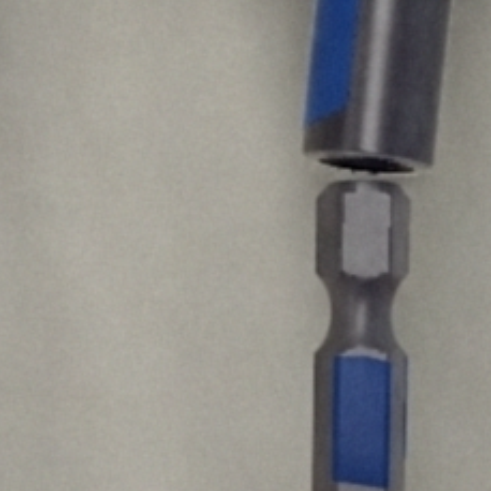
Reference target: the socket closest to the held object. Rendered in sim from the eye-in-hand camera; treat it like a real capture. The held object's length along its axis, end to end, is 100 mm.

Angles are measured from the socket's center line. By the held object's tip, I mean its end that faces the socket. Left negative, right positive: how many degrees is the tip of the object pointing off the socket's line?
-5°
